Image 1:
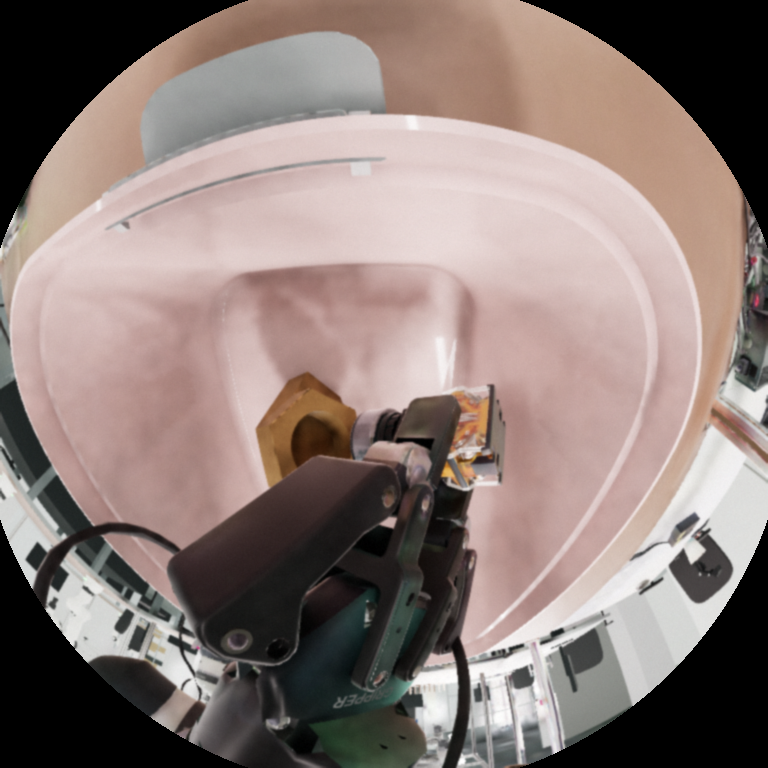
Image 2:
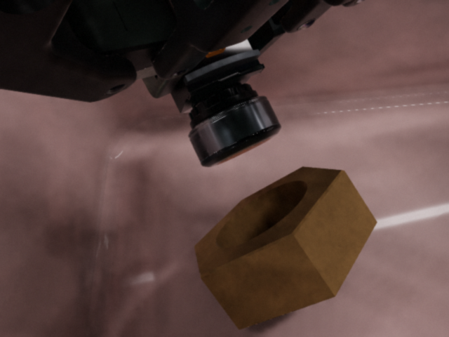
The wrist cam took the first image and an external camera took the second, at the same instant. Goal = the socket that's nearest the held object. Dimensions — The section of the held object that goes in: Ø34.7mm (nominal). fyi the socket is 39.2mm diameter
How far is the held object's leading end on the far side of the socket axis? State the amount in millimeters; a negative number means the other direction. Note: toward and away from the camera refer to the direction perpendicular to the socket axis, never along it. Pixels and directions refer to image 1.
14.9
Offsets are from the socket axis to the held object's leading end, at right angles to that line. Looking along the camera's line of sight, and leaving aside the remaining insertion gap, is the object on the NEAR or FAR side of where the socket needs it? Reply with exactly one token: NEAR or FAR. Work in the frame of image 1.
FAR
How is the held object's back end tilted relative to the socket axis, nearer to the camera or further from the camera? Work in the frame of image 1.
further
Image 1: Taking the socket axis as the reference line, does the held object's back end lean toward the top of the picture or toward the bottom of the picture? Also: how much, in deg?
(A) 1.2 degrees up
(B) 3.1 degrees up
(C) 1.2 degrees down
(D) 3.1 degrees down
D
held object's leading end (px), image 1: (368, 443)
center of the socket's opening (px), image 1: (323, 446)
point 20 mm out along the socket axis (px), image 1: (345, 444)
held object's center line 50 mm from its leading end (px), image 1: (461, 438)
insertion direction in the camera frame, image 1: [-0.70, 0.22, 0.68]
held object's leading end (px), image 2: (244, 151)
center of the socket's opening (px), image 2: (259, 212)
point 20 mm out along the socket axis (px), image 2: (229, 167)
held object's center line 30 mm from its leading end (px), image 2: (210, 83)
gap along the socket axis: 20.1 mm
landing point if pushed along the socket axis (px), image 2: (271, 193)
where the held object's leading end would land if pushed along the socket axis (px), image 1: (345, 445)
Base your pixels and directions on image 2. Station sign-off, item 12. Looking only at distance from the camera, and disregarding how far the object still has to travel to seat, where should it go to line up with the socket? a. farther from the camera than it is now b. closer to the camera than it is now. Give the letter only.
b
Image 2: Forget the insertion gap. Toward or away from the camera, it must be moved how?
Toward the camera
